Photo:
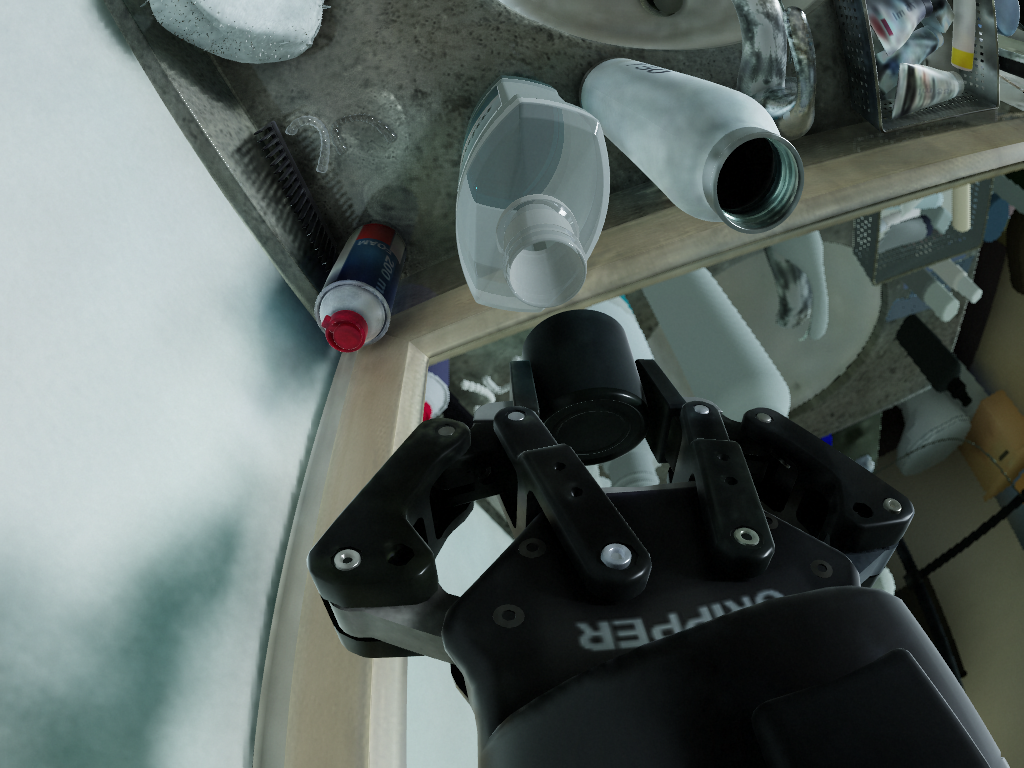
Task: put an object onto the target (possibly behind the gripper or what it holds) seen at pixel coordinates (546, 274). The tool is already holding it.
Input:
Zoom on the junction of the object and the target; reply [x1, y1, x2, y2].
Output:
[390, 160, 680, 450]
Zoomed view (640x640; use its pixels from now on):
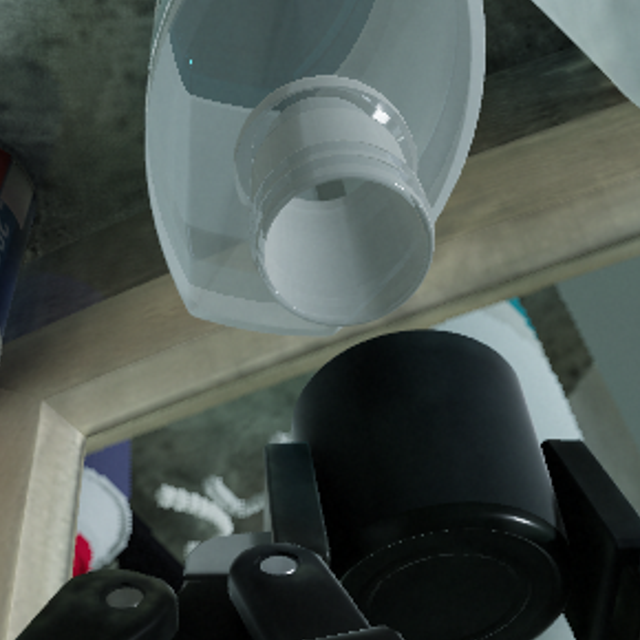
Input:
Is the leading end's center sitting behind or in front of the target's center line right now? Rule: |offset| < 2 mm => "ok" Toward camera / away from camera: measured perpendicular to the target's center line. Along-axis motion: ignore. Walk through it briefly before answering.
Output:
Leading end at (408, 419), target at (346, 253)
Gap along the axis ≈ 32.7 mm
Pushed straight on, it lands at (381, 317)
Its miss has a component of 70.9 px away from the viewer
Scale that way ≈ 4.29 px/mm
Offset = 70.9 / 4.29 = 16.5 mm
Final answer: behind
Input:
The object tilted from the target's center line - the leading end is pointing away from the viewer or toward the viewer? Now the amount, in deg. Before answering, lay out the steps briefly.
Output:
Leading end at (408, 419)
30 mm back along its center line: (434, 550)
If it were straight, that would be at (439, 540)
The difference has a component of 9.8 px away from the viewer
At about 4.36 px/mm, that's 9.8 / 4.36 = 2.2 mm
Its back end leans asin(2.2 / 30) = 4° that way, so its leading end points toward the viewer
Final answer: toward, 4°
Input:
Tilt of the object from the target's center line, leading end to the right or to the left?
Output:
right
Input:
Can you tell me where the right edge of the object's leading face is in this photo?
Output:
(523, 394)
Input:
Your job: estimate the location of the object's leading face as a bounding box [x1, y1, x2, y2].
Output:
[291, 327, 522, 497]
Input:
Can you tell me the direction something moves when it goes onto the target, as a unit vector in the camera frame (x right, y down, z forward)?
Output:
[-0.06, -0.68, 0.73]
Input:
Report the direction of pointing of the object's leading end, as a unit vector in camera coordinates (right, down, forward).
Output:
[-0.05, -0.74, 0.68]
